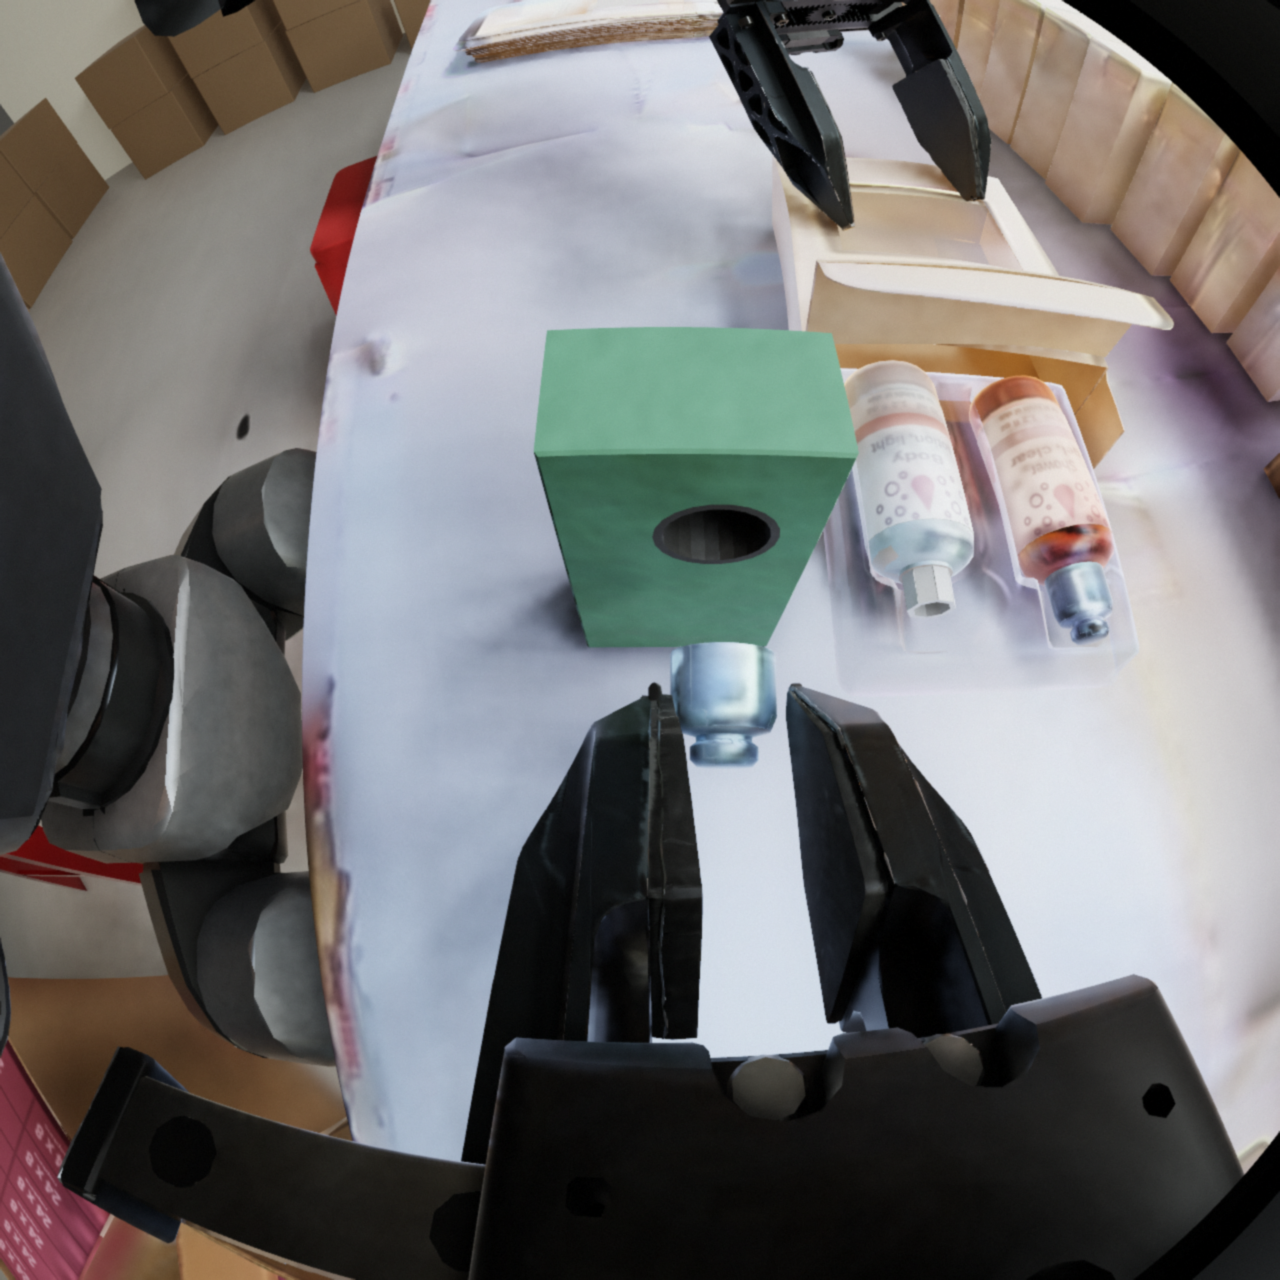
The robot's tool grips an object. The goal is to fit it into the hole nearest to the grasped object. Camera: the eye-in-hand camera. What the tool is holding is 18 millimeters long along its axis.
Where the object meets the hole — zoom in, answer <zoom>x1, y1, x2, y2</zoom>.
<zoom>460, 410, 910, 860</zoom>
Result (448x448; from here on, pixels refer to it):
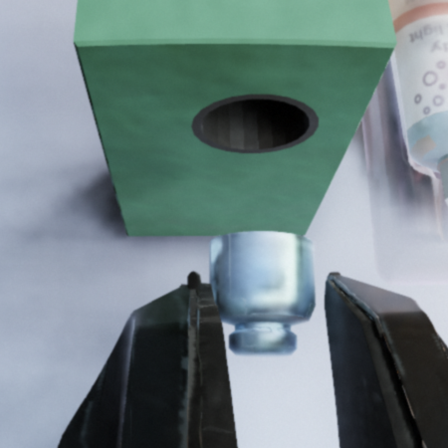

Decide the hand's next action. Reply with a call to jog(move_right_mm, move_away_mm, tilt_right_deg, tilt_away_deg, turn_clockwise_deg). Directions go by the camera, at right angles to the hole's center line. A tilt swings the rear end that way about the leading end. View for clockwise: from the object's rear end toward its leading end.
jog(0.0, -1.8, 1, -4, 0)
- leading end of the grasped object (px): [261, 243]
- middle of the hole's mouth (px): [255, 126]
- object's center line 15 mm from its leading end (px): [262, 334]
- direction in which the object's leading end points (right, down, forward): [0.01, -0.96, 0.27]

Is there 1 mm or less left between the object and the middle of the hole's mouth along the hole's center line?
no
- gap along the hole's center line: 20.8 mm
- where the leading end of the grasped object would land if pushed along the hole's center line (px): [255, 131]
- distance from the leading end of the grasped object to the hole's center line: 1.8 mm
